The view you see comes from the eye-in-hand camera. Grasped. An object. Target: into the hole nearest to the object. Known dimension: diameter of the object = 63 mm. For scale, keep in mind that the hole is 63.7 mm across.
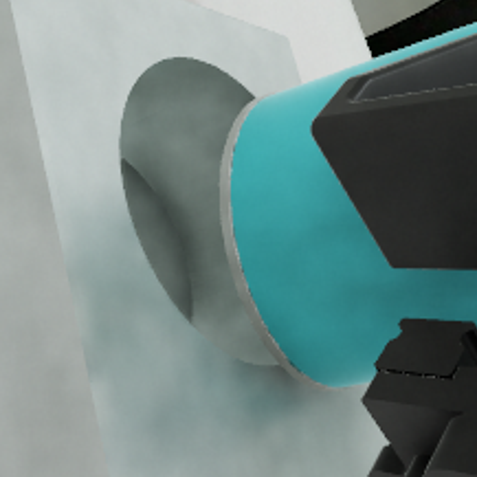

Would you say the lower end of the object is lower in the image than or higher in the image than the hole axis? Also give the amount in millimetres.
12.0 mm lower
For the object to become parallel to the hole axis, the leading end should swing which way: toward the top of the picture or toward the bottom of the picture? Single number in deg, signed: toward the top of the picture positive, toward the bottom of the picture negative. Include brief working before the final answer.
Leading end at (310,237)
10 mm back along its center line: (351,226)
If it were straight, that would be at (350,221)
The difference has a component of 5.2 px toward the bottom of the picture
At about 4.87 px/mm, that's 5.2 / 4.87 = 1.1 mm
Its tail end leans asin(1.1 / 10) = 6° that way, so its leading end points toward the top of the picture
=> -6
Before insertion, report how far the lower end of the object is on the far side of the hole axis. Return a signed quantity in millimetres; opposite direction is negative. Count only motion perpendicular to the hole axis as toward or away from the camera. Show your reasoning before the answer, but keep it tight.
Leading end at (310,237), hole at (236,204)
Gap along the axis ≈ 3.8 mm
Pushed straight in, it lands at (296,242)
Its miss has a component of 40.2 px further from the camera
Scale that way ≈ 2.53 px/mm
Offset = 40.2 / 2.53 = 15.9 mm
=> 15.9
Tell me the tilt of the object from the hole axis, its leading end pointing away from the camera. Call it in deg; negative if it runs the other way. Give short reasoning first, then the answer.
If it were straight, the object would be seen about 61° from end-on
It's seen about 60° from end-on
Its tail end leans 61 - 60 = 1° nearer to the camera, so its leading end points further from the camera
=> 1
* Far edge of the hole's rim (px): (307,179)
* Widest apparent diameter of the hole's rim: 326 px
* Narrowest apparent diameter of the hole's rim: 179 px
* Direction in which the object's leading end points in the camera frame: [-0.85, 0.28, 0.45]
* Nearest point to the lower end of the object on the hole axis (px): (251,197)
